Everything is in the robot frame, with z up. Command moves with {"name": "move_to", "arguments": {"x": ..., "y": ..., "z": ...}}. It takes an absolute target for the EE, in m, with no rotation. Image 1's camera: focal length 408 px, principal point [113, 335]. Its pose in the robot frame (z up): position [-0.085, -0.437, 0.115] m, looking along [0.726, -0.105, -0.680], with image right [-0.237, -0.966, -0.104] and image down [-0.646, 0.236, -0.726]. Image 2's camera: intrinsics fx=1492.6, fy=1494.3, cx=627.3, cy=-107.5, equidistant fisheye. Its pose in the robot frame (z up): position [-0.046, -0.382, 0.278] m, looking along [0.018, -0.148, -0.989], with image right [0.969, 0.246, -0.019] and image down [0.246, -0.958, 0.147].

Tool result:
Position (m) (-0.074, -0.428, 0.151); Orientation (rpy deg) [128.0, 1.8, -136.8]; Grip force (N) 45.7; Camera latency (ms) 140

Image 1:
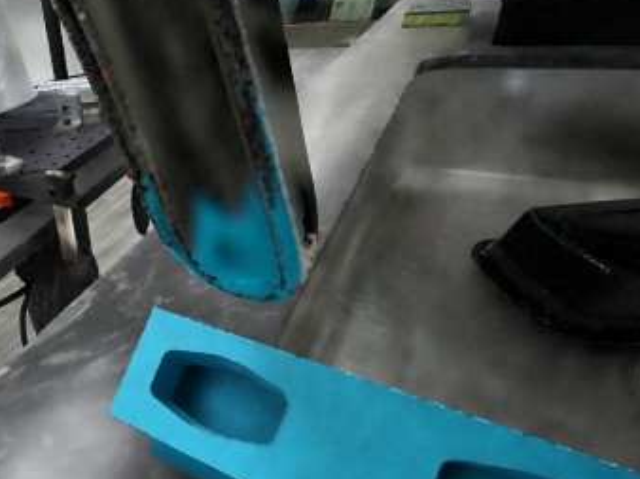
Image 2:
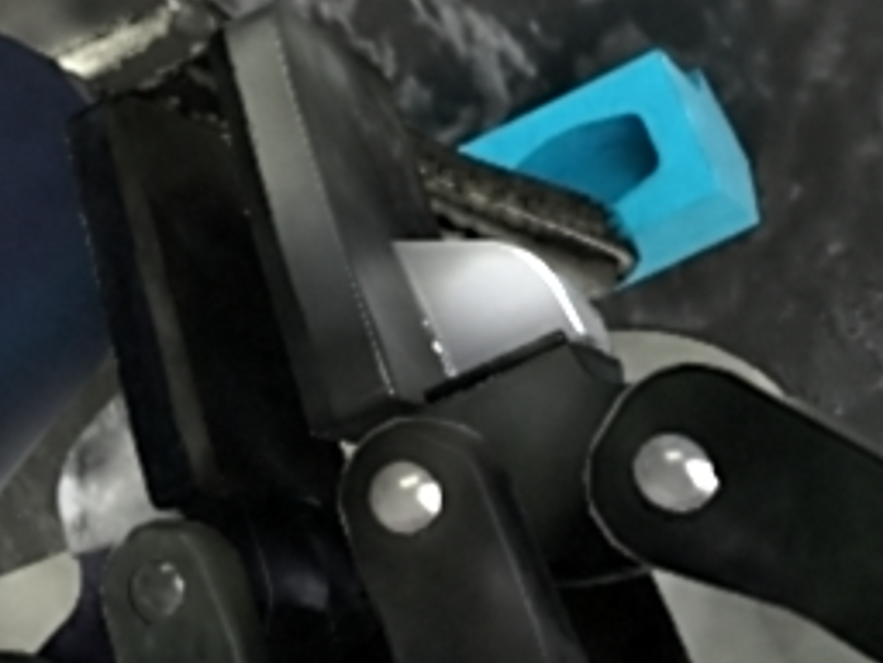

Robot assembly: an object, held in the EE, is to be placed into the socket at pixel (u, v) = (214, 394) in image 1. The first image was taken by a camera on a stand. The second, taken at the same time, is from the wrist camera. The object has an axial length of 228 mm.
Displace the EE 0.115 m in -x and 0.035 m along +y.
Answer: {"name": "move_to", "arguments": {"x": -0.189, "y": -0.393, "z": 0.151}}
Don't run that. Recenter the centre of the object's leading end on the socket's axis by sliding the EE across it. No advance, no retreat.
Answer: {"name": "move_to", "arguments": {"x": -0.085, "y": -0.415, "z": 0.139}}
